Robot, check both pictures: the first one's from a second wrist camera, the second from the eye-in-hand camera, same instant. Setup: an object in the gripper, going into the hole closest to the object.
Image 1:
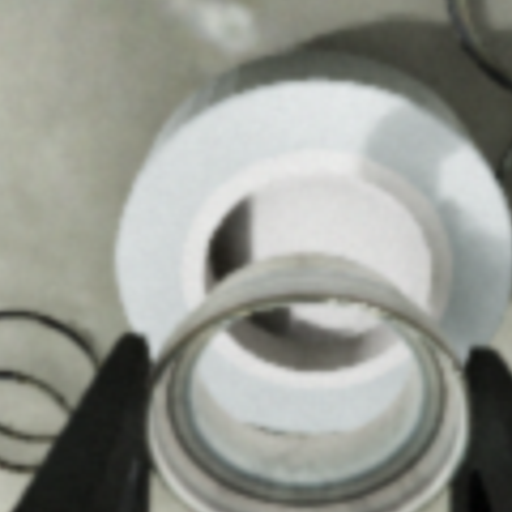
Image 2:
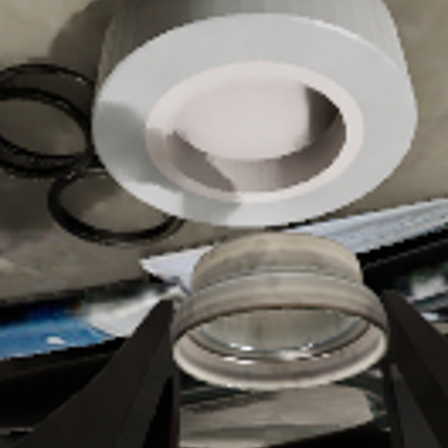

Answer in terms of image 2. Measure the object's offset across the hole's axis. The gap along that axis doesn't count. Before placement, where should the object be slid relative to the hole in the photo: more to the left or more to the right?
It should be slid more to the left.

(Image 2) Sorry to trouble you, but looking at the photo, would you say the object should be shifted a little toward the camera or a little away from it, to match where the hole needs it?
toward

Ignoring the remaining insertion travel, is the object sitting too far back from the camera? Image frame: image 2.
Yes.
